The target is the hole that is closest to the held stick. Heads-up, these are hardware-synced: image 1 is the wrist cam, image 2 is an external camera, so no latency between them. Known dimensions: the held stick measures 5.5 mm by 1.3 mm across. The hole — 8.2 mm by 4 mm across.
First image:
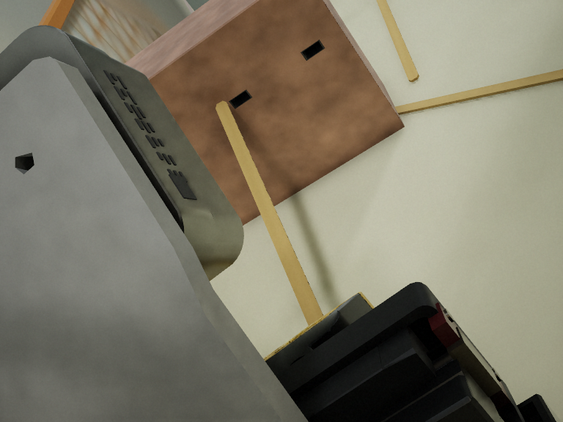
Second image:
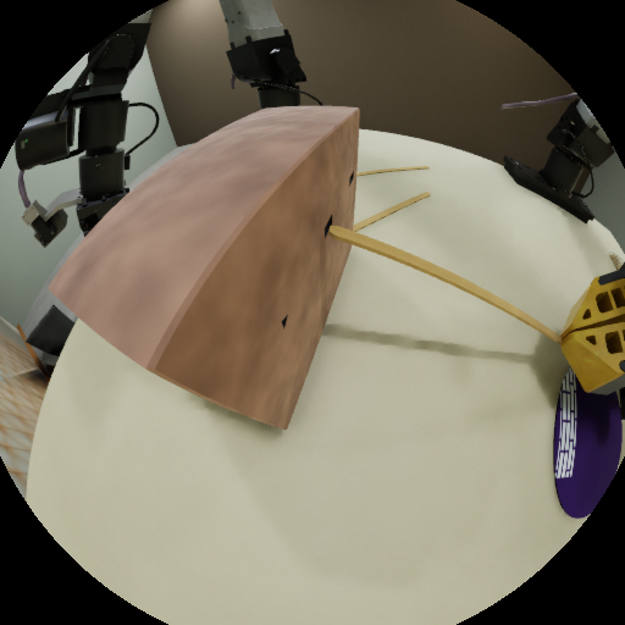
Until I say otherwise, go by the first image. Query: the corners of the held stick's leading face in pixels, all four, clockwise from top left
[215, 105], [224, 99], [225, 101], [216, 107]

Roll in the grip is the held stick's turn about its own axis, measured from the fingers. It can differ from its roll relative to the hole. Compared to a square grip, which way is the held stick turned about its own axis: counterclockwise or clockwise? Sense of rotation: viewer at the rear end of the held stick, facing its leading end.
Clockwise

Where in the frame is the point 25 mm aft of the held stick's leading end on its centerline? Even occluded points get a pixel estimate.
[235, 137]

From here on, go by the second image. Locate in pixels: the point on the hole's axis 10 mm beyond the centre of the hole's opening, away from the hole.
[358, 231]

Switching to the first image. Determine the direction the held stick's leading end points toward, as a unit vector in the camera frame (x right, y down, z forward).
[-0.31, -0.68, 0.66]

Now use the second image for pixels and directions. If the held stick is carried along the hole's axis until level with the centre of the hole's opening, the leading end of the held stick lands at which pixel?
[321, 228]

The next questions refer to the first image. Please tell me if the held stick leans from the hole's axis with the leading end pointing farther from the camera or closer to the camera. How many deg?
10° closer

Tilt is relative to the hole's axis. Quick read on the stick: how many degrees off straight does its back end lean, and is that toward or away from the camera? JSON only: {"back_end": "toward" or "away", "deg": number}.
{"back_end": "away", "deg": 10}

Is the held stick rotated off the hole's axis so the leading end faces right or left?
Left

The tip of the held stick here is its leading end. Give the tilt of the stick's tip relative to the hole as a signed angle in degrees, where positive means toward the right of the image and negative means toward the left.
-14°

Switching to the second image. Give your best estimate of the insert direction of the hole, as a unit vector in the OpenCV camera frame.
[-0.95, -0.24, 0.21]

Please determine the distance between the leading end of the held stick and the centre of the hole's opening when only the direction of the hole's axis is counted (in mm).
2.3

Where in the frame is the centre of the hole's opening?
[328, 225]

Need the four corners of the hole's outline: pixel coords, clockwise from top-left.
[331, 214], [331, 223], [325, 237], [325, 228]

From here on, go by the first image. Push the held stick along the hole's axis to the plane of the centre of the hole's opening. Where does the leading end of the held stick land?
[220, 101]

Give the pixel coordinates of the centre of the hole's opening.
[240, 99]

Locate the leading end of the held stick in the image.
[220, 103]

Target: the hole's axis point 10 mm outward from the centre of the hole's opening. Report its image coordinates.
[241, 109]

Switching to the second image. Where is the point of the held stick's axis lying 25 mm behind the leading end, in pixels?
[404, 257]

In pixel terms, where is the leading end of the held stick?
[329, 229]

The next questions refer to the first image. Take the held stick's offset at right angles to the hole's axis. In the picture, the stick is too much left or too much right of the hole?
Too much left

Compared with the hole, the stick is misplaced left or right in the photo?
Left

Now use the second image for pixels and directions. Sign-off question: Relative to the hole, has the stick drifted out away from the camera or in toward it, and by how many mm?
In toward the camera, 8.9 mm

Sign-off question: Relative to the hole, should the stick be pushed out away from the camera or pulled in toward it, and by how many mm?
Out away from the camera, 8.9 mm
